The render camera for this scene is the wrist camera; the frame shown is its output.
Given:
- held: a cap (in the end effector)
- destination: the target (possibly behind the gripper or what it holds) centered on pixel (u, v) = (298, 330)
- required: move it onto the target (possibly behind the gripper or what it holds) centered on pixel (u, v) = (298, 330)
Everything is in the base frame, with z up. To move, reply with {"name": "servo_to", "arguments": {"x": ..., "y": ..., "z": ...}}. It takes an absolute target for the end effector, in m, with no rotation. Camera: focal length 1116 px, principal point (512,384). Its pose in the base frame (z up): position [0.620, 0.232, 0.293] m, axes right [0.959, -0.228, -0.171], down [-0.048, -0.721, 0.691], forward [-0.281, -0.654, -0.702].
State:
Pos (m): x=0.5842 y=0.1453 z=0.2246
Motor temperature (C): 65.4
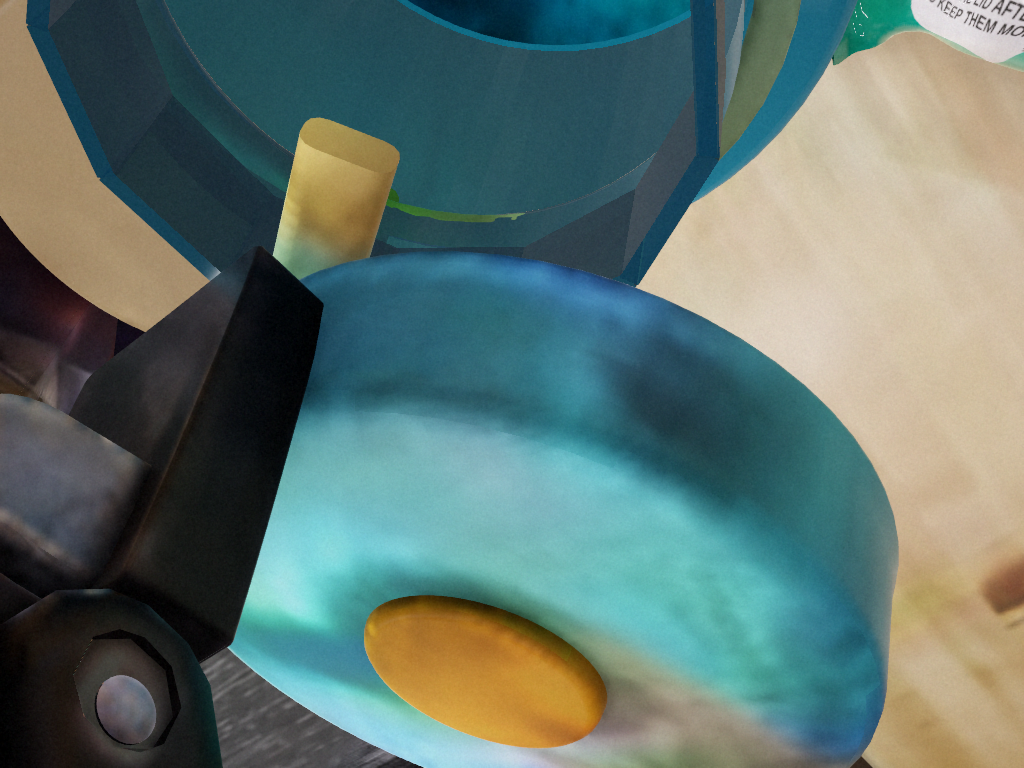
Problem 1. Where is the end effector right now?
x=0.5842 y=0.1453 z=0.2246
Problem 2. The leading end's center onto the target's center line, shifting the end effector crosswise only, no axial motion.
{"name": "servo_to", "arguments": {"x": 0.5615, "y": 0.1634, "z": 0.2246}}
